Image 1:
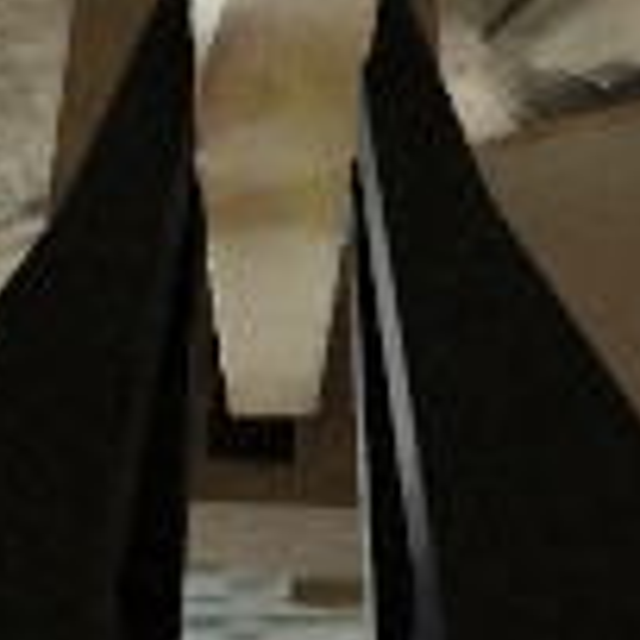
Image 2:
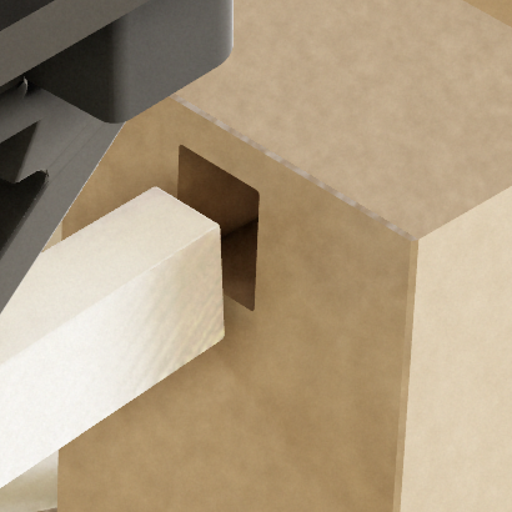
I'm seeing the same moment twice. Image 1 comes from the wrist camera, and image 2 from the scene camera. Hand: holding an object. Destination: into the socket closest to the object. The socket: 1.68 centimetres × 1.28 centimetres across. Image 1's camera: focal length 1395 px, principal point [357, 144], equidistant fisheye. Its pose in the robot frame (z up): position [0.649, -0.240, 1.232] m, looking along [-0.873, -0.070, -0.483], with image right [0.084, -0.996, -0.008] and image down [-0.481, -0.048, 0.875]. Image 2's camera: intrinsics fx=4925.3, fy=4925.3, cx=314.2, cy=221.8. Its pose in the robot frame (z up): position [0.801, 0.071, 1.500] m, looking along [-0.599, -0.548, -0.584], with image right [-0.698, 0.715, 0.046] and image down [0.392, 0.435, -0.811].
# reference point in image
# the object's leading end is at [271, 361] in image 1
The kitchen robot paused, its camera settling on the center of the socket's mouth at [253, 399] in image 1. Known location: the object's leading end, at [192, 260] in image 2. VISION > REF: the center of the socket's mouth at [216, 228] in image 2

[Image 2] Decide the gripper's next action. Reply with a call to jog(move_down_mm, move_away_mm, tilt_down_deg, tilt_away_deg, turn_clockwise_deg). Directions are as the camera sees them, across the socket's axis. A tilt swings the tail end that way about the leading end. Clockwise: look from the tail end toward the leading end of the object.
jog(-1.9, -5.0, -2, -1, 3)
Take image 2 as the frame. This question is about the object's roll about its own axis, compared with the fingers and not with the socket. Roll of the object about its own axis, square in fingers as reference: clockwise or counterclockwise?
counterclockwise
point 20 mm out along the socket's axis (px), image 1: [256, 345]
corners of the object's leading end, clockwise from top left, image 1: [228, 305], [312, 304], [316, 417], [229, 419]
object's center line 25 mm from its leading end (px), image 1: [274, 279]
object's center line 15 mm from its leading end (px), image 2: [98, 318]
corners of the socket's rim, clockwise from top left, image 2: [179, 143], [259, 191], [254, 312], [175, 263]
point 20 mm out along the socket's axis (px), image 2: [88, 299]
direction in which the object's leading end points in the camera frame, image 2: [0.69, -0.43, 0.59]
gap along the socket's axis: 1 mm
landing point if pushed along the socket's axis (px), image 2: [202, 255]
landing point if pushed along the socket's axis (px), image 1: [271, 364]
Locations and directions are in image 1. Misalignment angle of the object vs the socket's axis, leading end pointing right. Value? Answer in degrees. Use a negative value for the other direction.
+1
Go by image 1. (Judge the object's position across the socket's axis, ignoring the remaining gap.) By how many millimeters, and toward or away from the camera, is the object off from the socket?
5 mm away from the camera.
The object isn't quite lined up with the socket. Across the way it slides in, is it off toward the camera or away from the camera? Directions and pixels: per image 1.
away
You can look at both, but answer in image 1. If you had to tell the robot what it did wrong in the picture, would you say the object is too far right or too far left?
I'd say it's too far right.
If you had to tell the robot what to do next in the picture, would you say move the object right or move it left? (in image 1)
I'd say move it left.
